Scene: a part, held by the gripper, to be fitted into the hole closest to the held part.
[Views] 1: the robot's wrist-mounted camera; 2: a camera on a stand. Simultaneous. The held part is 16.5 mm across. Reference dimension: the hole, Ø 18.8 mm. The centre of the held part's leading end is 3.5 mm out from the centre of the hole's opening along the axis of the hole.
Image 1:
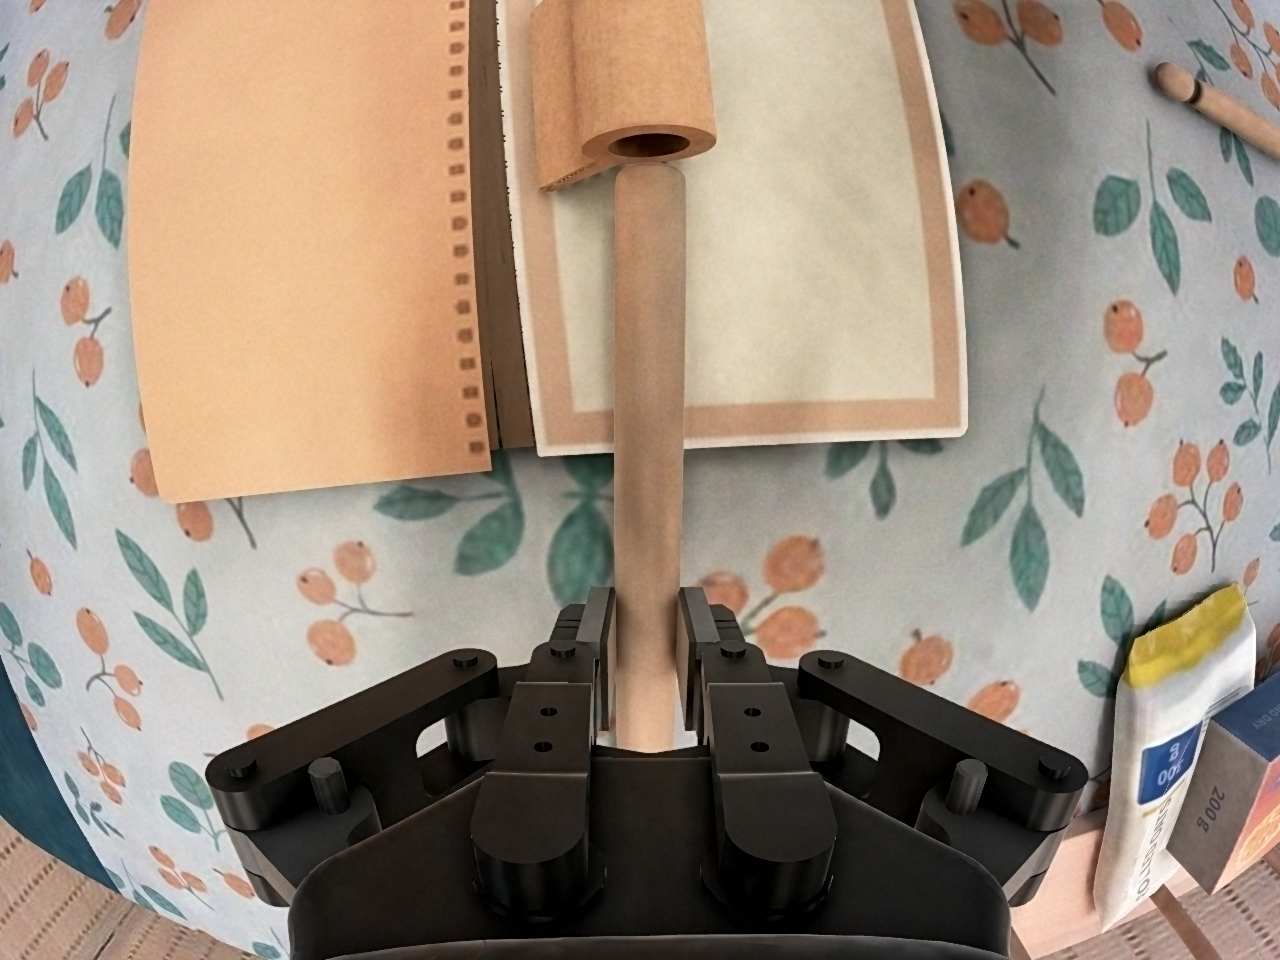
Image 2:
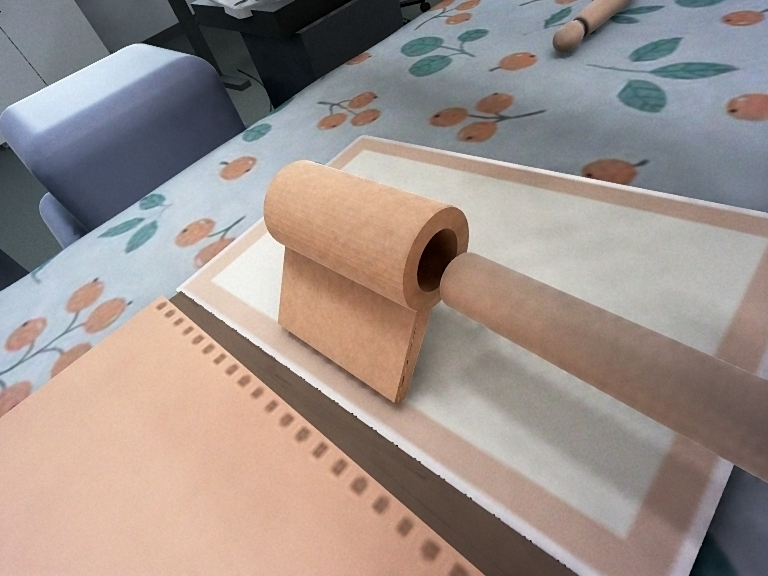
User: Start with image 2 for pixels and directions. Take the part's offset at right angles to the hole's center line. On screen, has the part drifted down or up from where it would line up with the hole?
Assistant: Down

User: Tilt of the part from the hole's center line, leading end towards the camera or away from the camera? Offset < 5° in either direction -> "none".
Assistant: none

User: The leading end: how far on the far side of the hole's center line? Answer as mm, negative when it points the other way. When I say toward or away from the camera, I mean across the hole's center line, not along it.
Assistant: +3.7

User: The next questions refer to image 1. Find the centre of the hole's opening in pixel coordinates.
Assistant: x=648, y=146

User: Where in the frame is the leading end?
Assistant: x=651, y=164

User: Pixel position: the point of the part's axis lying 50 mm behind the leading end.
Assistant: x=649, y=372

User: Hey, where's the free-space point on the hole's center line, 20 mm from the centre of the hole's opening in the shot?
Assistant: x=655, y=228

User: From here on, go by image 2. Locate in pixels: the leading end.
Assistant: x=450, y=274

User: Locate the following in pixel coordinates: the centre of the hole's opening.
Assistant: x=438, y=260

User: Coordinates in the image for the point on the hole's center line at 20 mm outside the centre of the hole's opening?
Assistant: x=501, y=286

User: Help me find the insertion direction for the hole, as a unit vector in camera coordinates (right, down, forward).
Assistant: [-0.74, -0.37, 0.57]

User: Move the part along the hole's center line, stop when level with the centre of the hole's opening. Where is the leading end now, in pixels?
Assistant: x=440, y=270

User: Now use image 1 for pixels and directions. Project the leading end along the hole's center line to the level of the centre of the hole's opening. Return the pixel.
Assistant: x=650, y=151

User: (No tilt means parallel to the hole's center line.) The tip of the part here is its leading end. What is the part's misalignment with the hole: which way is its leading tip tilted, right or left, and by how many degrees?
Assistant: Right, 4 degrees

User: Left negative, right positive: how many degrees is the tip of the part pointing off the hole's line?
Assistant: 4°

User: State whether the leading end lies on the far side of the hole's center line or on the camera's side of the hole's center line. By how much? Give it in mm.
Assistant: far side, 4.3 mm

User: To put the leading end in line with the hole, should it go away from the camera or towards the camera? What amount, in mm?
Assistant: towards, 4.3 mm
